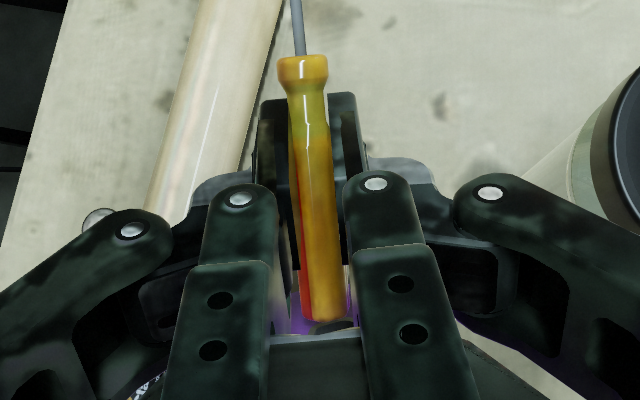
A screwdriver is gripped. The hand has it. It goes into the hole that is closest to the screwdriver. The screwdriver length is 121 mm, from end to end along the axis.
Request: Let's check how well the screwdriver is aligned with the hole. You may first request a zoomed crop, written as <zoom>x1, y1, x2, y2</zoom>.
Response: <zoom>190, 140, 450, 400</zoom>
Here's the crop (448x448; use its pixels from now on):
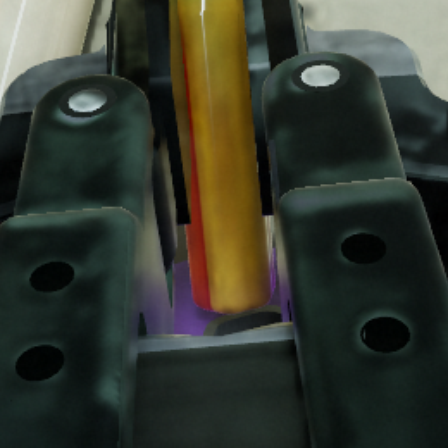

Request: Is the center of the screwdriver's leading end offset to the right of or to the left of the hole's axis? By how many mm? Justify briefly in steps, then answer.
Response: Leading end at (235, 300), hole at (261, 338)
Gap along the axis ≈ 3.5 mm
Pushed straight in, it lands at (237, 323)
Its miss has a component of 22.5 px to the left
Scale that way ≈ 7.26 px/mm
Offset = 22.5 / 7.26 = 3.1 mm
Answer: Left, 3.1 mm

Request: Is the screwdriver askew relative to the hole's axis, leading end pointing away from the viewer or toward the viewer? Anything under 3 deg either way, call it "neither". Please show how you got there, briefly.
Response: If it were straight, the screwdriver would be seen about 61° from end-on
It's seen about 68° from end-on
Its rear end leans 68 - 61 = 7° away from the viewer, so its leading end points toward the viewer
Answer: Toward

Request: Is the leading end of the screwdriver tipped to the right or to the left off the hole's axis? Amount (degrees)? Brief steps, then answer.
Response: Leading end at (235, 300)
30 mm back along its center line: (214, 89)
If it were straight, that would be at (216, 97)
The difference has a component of 2.2 px to the left
At about 7.61 px/mm, that's 2.2 / 7.61 = 0.3 mm
Its rear end leans asin(0.3 / 30) = 1° that way, so its leading end points to the right
Answer: Right, 1 deg

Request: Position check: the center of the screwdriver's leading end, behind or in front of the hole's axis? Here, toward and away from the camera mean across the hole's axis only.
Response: Behind

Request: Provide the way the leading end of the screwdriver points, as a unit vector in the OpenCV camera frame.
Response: [0.09, 0.97, 0.22]

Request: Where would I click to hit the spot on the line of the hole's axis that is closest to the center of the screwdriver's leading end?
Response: (259, 315)

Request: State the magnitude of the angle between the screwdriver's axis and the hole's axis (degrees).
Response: 7 deg
